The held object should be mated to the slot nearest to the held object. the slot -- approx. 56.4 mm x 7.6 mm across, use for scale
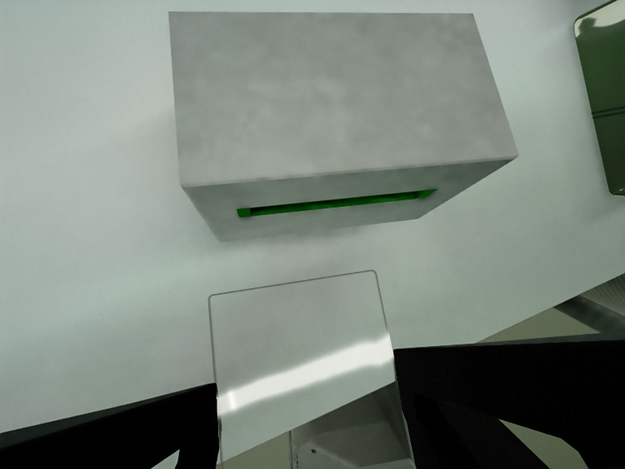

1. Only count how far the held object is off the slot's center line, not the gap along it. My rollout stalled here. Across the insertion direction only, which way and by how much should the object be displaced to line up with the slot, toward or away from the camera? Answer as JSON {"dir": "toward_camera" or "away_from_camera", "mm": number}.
{"dir": "away_from_camera", "mm": 1.8}
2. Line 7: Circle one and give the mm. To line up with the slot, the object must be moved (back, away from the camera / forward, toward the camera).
Back, away from the camera, 1.8 mm
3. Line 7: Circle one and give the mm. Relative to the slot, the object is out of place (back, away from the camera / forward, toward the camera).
Forward, toward the camera, 1.8 mm
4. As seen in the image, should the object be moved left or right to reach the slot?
Right
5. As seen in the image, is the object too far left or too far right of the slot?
Too far left
